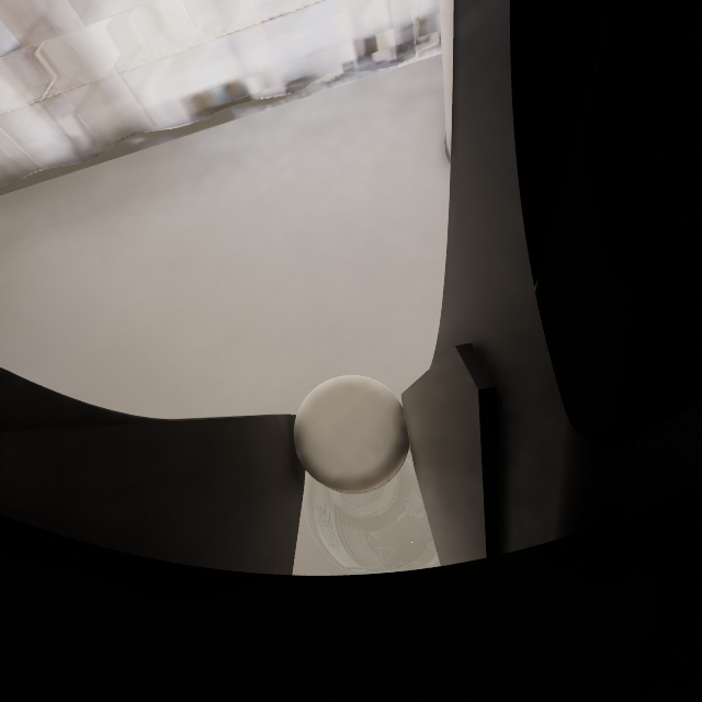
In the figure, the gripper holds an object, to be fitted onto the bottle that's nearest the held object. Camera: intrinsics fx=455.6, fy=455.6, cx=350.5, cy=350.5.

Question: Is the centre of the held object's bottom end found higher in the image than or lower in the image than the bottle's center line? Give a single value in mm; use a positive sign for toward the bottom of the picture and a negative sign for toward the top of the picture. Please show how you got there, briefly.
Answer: Leading end at (354, 436), bottle at (359, 475)
Gap along the axis ≈ 35.3 mm
Pushed straight on, it lands at (375, 462)
Its miss has a component of 12.6 px toward the top of the picture
Scale that way ≈ 3.1 px/mm
Offset = 12.6 / 3.1 = 4.1 mm
Answer: -4.1
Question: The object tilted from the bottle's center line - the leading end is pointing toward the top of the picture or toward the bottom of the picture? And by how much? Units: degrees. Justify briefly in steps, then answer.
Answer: Leading end at (354, 436)
10 mm back along its center line: (349, 430)
If it were straight, that would be at (346, 426)
The difference has a component of 4.1 px toward the bottom of the picture
At about 4.08 px/mm, that's 4.1 / 4.08 = 1.0 mm
Its rear end leans asin(1.0 / 10) = 6° that way, so its leading end points toward the top of the picture
Answer: Up, 6 degrees
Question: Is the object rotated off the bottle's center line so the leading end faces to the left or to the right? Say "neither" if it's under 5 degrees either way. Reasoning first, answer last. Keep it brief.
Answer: Leading end at (354, 436)
10 mm back along its center line: (349, 430)
If it were straight, that would be at (346, 426)
The difference has a component of 2.6 px to the right
At about 4.09 px/mm, that's 2.6 / 4.09 = 0.6 mm
Its rear end leans asin(0.6 / 10) = 3° that way, so its leading end points to the left
Answer: neither
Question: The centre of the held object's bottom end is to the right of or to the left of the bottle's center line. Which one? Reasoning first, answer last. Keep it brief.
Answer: Leading end at (354, 436), bottle at (359, 475)
Gap along the axis ≈ 35.3 mm
Pushed straight on, it lands at (375, 462)
Its miss has a component of 16.4 px to the right
Scale that way ≈ 3.01 px/mm
Offset = 16.4 / 3.01 = 5.4 mm
Answer: Right
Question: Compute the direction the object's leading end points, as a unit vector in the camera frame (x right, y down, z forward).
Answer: [0.13, 0.32, 0.94]
